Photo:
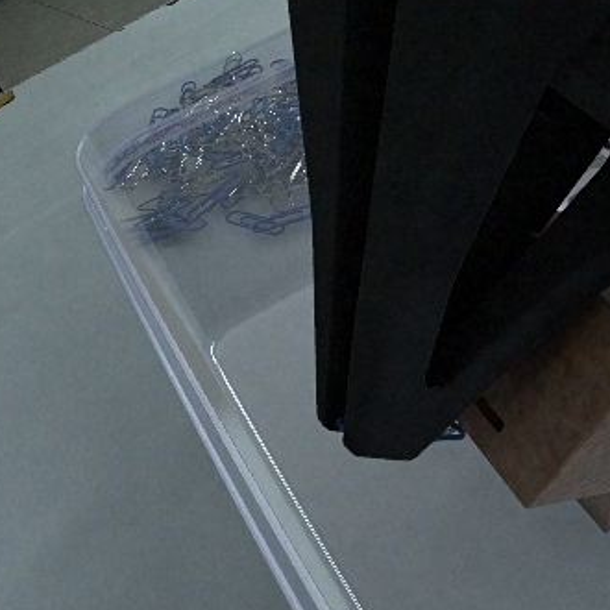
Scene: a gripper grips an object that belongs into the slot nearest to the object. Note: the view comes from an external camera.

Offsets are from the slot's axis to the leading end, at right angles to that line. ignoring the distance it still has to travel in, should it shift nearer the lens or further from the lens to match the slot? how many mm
nearer the lens, 3.3 mm
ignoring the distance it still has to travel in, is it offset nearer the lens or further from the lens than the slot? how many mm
further from the lens, 3.3 mm
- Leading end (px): (460, 427)
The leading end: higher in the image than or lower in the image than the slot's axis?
Lower
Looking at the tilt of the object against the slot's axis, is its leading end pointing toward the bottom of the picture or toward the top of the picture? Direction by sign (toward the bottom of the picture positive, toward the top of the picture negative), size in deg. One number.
3
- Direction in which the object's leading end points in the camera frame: [0.80, 0.03, 0.60]
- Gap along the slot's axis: 4.3 mm
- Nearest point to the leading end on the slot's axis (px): (472, 413)
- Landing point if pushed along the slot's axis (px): (475, 426)
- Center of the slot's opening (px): (488, 412)
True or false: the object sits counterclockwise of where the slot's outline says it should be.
True.
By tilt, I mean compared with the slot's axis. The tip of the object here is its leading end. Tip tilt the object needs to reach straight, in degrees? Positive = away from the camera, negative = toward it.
-2°
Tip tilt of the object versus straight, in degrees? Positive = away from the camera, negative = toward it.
+2°
